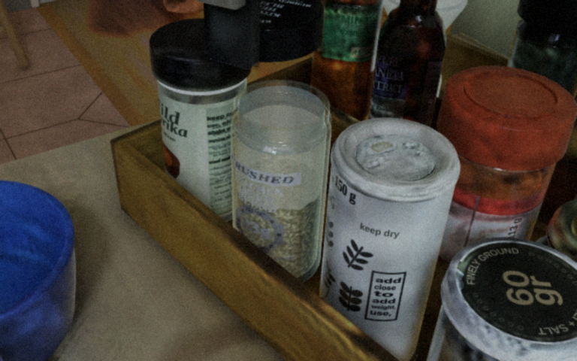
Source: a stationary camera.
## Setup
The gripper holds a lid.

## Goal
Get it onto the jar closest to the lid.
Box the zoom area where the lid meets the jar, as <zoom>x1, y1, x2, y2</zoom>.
<zoom>130, 0, 350, 220</zoom>
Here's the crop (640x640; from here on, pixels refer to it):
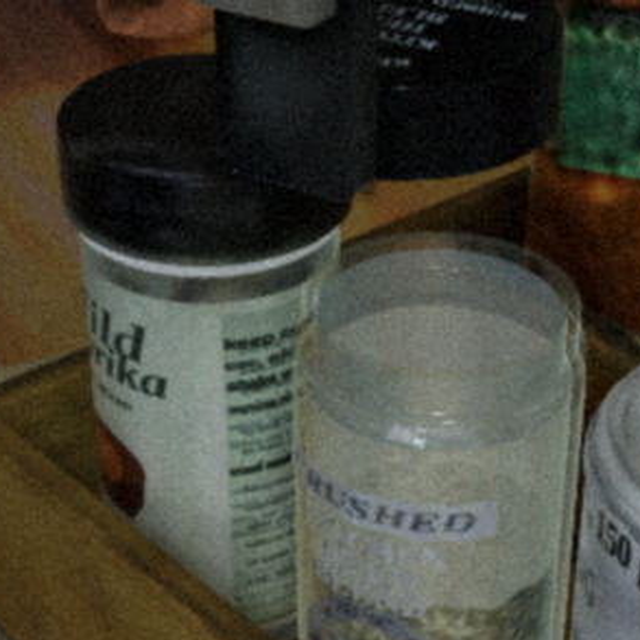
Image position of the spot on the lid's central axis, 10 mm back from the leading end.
(396, 40)
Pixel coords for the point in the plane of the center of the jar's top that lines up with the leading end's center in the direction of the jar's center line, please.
(393, 284)
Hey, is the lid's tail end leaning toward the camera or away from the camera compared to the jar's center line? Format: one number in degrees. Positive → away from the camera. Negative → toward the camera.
0
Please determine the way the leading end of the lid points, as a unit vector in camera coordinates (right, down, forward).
[-0.04, 0.79, 0.61]
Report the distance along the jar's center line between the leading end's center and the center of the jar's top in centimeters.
3.07 cm
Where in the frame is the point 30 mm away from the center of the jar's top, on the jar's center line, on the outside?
(446, 123)
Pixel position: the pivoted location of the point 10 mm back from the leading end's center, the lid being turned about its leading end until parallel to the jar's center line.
(396, 40)
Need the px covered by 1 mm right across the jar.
6.4
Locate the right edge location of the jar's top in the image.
(582, 303)
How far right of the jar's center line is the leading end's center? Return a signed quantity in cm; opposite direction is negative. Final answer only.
-0.76
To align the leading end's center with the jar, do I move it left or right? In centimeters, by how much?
right, 0.76 cm
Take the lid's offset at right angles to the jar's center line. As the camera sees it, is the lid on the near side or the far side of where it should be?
the far side
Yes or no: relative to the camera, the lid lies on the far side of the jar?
Yes
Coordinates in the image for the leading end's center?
(395, 104)
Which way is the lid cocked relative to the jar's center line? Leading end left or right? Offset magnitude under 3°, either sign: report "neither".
neither
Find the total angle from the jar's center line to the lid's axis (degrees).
0°
